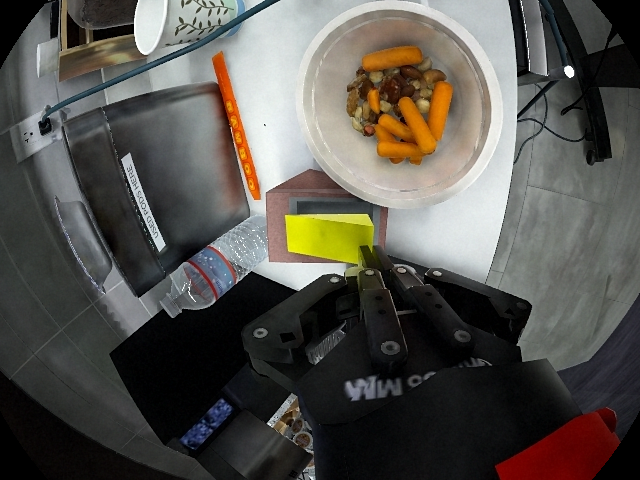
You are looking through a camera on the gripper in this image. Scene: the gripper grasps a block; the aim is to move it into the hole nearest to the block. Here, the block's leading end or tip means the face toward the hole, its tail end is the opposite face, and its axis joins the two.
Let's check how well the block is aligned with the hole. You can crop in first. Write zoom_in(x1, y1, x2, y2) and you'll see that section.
zoom_in(250, 150, 420, 320)
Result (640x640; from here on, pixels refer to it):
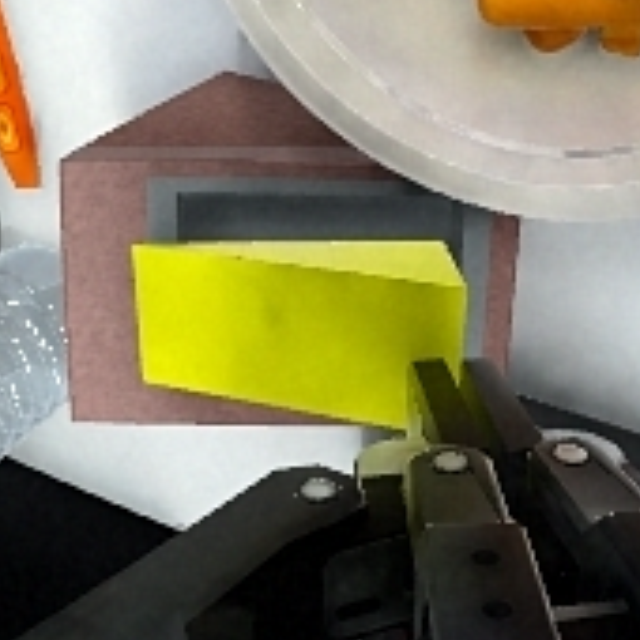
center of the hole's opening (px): (320,270)
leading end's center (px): (288,312)
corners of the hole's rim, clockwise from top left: (176,193), (466,198), (455,345), (178,342)
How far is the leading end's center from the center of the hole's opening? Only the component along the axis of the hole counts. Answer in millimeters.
Hard to tell from nearly end-on: probably 21 to 44 mm. A look from the side would help.
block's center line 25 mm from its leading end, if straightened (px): (293,353)
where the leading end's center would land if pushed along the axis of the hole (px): (285,273)
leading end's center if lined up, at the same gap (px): (330,309)
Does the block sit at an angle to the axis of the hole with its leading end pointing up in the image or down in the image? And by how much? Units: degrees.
up, 5.2°
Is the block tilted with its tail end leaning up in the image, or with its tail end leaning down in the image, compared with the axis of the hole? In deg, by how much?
down, 5.2°
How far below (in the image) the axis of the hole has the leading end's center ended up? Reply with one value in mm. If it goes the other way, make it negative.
0.6
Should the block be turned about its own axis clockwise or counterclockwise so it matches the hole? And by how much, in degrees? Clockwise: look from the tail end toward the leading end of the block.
clockwise, 1.5°
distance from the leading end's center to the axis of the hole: 8.3 mm
